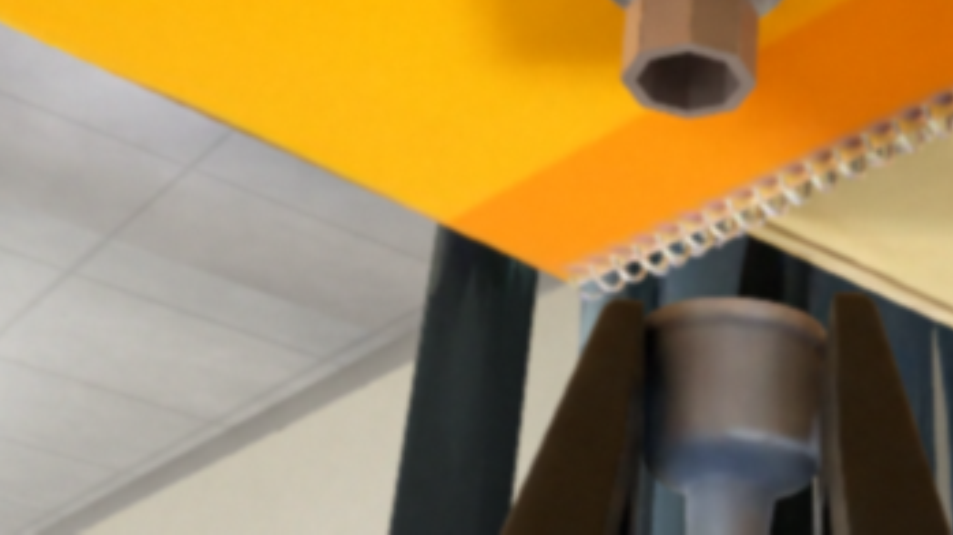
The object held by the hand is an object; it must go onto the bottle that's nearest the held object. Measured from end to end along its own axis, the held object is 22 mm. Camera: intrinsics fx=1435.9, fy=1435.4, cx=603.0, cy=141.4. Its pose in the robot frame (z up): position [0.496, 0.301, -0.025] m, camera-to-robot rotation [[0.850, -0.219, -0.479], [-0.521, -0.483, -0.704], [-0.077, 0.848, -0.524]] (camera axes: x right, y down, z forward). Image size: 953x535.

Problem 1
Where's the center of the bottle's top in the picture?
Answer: [688, 82]
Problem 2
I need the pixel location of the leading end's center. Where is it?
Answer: [732, 334]
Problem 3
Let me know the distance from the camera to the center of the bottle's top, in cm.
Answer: 13.6 cm
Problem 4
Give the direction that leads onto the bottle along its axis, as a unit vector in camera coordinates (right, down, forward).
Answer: [0.08, -0.85, 0.52]
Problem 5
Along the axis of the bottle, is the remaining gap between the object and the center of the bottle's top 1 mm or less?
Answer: no
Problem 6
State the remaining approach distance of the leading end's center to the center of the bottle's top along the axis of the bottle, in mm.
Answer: 22.2 mm
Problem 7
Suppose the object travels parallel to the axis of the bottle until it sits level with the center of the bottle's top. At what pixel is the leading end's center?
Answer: [739, 128]
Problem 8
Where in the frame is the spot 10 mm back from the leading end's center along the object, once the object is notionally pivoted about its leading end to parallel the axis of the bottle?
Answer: [729, 439]
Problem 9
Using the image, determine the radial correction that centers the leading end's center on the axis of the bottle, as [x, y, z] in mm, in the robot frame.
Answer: [-0.7, 9.3, 0.0]
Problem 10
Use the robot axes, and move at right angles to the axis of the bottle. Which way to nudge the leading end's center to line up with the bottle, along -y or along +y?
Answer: +y
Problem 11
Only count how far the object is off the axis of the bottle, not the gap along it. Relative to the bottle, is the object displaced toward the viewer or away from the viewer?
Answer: Away from the viewer
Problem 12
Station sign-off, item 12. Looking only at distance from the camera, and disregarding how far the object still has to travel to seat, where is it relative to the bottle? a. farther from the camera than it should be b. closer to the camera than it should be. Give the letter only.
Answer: a
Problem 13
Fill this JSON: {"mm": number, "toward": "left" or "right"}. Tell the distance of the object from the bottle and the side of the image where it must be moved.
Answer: {"mm": 5.2, "toward": "left"}
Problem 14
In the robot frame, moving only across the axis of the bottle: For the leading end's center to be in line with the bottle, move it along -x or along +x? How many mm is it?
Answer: 0.7 mm -x
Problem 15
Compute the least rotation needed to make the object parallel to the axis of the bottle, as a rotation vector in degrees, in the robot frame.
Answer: [0, 0, 0]
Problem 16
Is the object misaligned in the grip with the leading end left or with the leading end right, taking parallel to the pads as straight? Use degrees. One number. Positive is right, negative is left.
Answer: -1
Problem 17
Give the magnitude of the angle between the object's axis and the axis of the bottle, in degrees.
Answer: 0
